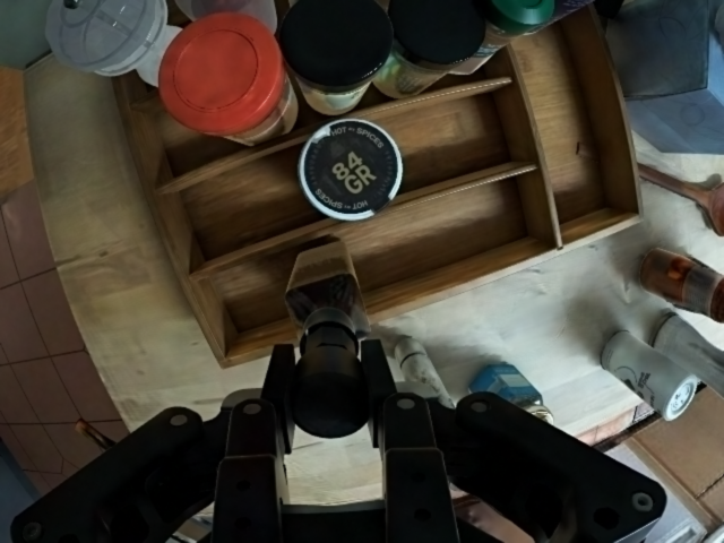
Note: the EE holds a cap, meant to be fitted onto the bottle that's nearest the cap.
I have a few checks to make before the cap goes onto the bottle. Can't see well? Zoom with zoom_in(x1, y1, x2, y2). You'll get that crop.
zoom_in(260, 300, 390, 430)
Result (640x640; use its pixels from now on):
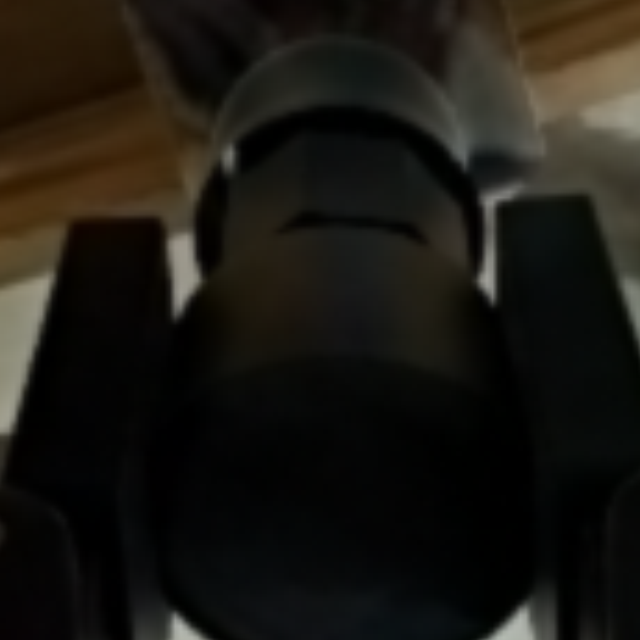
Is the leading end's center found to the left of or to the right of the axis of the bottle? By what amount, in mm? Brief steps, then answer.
Leading end at (340, 377), bottle at (342, 329)
Gap along the axis ≈ 9.7 mm
Pushed straight on, it lands at (339, 312)
Its miss has a component of 2.7 px left
Scale that way ≈ 12.64 px/mm
Offset = 2.7 / 12.64 = 0.2 mm
So: 0.2 mm left
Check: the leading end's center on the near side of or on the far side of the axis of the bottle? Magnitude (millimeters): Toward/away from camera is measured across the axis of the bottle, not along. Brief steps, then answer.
Leading end at (340, 377), bottle at (342, 329)
Gap along the axis ≈ 9.7 mm
Pushed straight on, it lands at (339, 312)
Its miss has a component of 17.0 px to the near side
Scale that way ≈ 10.84 px/mm
Offset = 17.0 / 10.84 = 1.6 mm
So: 1.6 mm to the near side
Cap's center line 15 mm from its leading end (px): (343, 494)
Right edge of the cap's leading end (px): (515, 372)
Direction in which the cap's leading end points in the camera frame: [-0.09, -0.27, 0.96]
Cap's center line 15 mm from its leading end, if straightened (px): (344, 492)
